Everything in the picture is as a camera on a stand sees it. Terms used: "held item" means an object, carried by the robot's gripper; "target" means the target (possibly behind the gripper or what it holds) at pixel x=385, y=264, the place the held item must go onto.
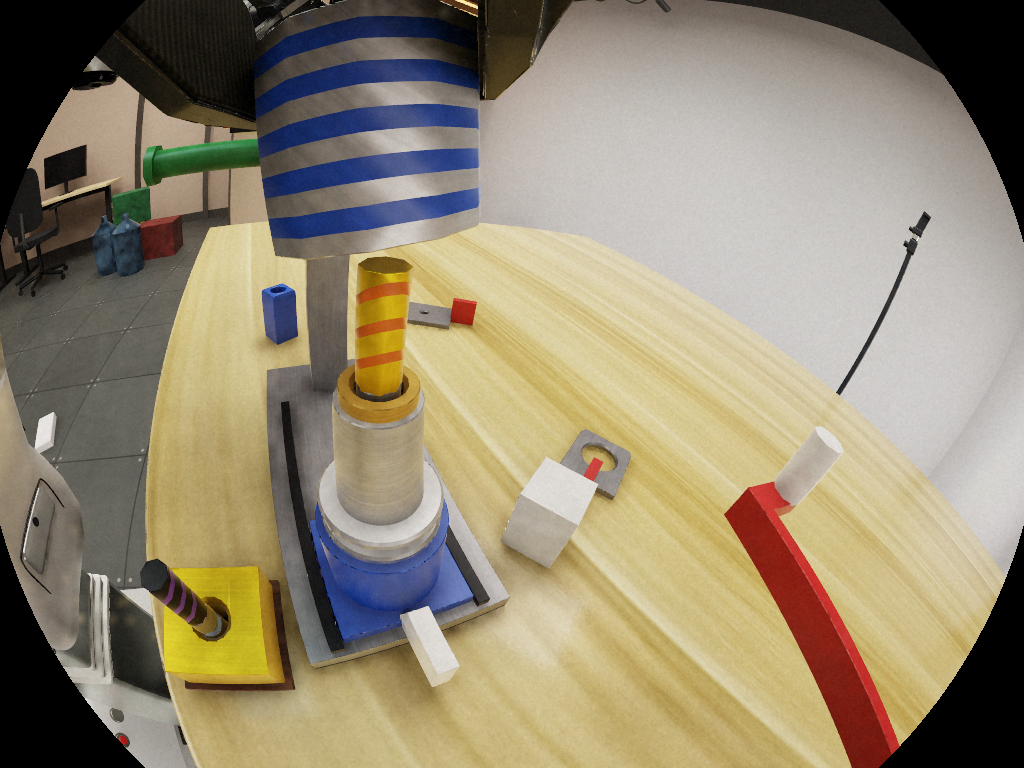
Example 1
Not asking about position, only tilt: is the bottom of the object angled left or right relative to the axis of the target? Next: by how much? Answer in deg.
Right, 12 degrees

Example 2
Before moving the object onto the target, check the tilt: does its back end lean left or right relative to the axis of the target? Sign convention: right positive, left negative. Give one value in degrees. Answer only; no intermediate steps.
-12

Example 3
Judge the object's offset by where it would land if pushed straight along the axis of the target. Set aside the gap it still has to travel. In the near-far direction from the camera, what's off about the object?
It's too far from the camera.

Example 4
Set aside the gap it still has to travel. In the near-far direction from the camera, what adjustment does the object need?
Move it nearer the camera.

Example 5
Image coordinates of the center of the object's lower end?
(377, 227)

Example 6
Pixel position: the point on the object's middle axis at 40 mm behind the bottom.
(367, 54)

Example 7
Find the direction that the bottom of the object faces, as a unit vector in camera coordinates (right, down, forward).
[-0.01, 0.81, 0.59]

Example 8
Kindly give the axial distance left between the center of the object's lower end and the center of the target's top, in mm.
6.7 mm

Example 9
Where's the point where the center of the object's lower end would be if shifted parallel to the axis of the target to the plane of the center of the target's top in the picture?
(374, 255)

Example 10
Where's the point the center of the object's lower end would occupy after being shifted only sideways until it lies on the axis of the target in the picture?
(389, 234)
